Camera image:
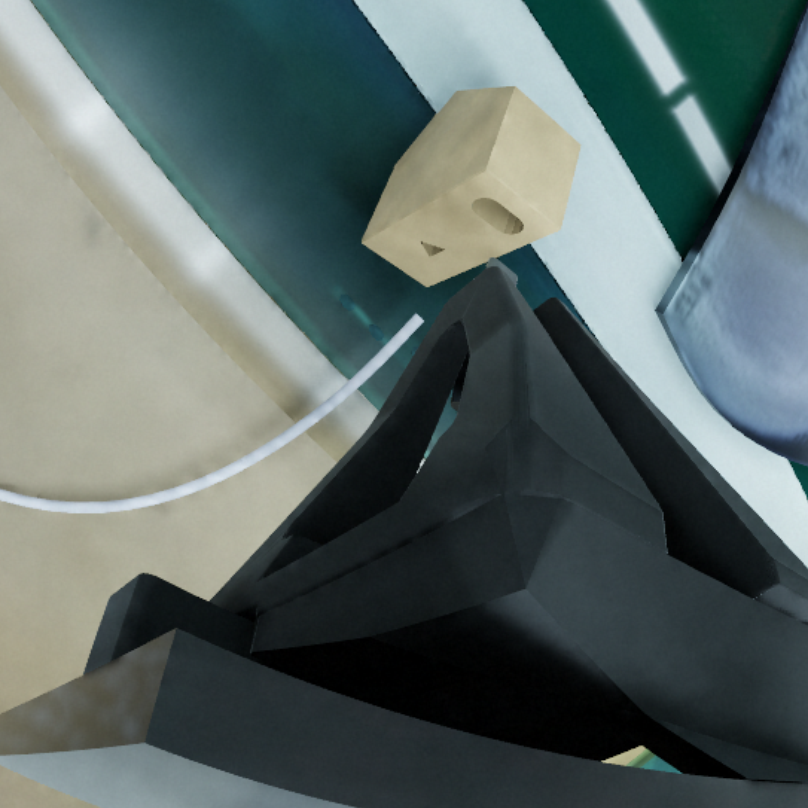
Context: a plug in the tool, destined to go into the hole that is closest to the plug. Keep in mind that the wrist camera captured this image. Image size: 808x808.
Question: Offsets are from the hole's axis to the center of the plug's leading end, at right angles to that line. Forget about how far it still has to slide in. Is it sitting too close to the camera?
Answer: No
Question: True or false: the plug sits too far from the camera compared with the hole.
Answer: True
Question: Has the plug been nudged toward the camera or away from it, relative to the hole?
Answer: Away from it
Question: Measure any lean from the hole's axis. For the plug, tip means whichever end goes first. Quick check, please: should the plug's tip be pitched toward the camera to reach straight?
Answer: Yes
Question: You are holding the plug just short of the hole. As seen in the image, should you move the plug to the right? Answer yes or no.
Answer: No
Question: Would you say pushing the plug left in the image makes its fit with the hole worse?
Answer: No
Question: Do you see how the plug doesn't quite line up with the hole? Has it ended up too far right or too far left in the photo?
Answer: It's ended up too far right.
